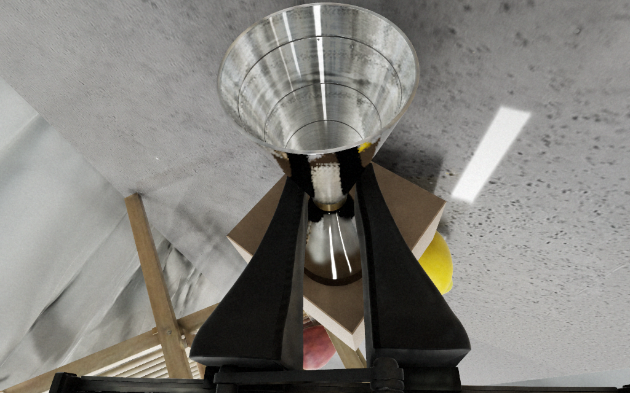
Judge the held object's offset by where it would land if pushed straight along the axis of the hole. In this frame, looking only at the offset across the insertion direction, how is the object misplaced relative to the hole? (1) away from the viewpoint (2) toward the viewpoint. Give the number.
1
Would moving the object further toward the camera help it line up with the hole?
Yes
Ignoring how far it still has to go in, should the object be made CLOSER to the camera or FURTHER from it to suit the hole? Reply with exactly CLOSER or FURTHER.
CLOSER
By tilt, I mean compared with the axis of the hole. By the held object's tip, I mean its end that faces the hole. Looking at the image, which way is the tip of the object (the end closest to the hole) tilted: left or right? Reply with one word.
left
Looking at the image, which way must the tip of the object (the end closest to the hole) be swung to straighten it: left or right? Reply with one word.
right
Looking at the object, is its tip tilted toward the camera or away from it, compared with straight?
away
